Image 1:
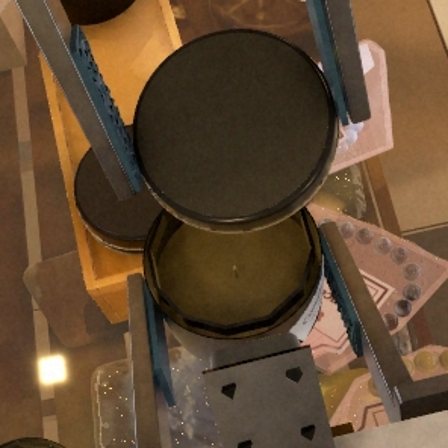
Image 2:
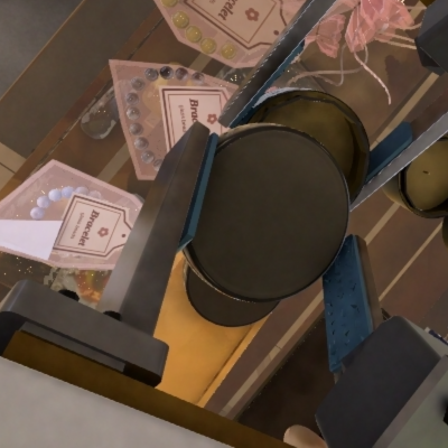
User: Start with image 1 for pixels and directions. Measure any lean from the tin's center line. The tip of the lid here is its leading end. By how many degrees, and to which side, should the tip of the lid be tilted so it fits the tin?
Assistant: 5° to the left

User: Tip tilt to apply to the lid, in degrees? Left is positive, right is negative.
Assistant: +5°

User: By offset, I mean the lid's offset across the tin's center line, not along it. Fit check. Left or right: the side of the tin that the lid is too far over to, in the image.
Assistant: Right

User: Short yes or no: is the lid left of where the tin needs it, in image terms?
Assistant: No

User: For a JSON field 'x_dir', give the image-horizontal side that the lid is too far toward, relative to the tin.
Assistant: right

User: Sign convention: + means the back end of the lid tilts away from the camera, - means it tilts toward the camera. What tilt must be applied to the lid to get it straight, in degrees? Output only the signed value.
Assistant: +12

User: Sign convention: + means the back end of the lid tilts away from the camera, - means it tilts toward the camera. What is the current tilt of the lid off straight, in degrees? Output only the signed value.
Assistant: -12

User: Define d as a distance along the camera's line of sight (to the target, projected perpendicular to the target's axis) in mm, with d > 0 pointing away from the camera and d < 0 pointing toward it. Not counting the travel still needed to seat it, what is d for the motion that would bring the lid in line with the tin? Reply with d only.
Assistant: -26.4

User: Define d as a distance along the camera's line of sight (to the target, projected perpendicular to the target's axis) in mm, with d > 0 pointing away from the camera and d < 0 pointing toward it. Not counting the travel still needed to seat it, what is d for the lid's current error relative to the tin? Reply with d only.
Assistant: 26.4
